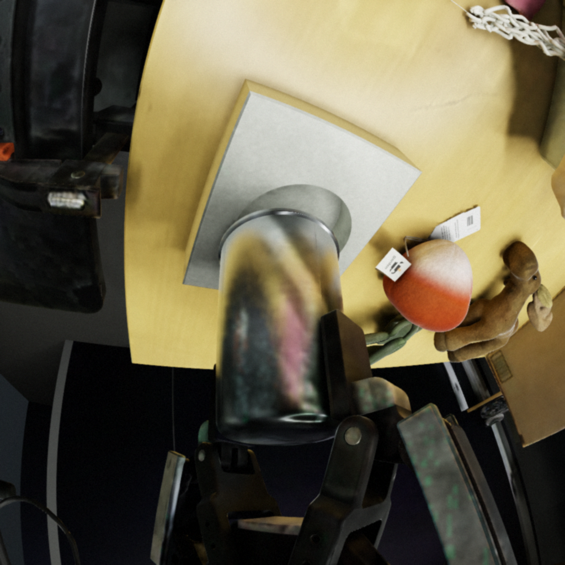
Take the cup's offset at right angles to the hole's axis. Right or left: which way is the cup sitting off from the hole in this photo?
left
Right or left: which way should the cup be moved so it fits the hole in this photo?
right
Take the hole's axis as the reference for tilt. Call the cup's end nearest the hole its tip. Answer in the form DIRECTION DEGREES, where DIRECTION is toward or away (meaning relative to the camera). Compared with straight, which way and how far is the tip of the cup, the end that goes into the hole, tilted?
away 2.3
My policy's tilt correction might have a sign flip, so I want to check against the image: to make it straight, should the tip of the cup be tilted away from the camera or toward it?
The tip should be tilted toward the camera.
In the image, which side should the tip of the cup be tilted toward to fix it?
Left
